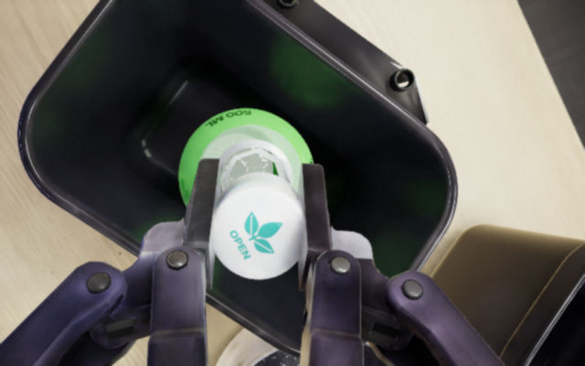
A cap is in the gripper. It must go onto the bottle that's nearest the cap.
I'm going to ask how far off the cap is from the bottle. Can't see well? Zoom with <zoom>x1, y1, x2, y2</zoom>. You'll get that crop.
<zoom>190, 120, 400, 330</zoom>
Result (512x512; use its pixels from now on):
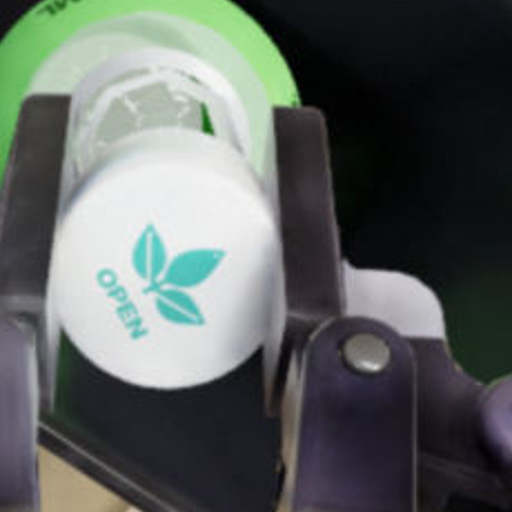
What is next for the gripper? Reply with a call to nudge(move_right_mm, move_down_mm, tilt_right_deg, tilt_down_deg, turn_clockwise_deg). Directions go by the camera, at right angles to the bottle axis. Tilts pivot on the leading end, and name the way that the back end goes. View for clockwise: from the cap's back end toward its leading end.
nudge(-0.2, -10.6, 4, -10, 0)
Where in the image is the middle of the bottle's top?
(162, 151)
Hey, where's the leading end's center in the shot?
(168, 230)
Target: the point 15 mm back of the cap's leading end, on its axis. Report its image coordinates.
(169, 264)
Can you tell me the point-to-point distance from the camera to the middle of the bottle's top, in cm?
16.7 cm
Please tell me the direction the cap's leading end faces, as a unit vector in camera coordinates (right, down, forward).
[-0.07, -0.23, 0.97]
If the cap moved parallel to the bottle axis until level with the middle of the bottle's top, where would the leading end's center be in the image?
(164, 223)
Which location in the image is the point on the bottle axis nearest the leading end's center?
(166, 154)
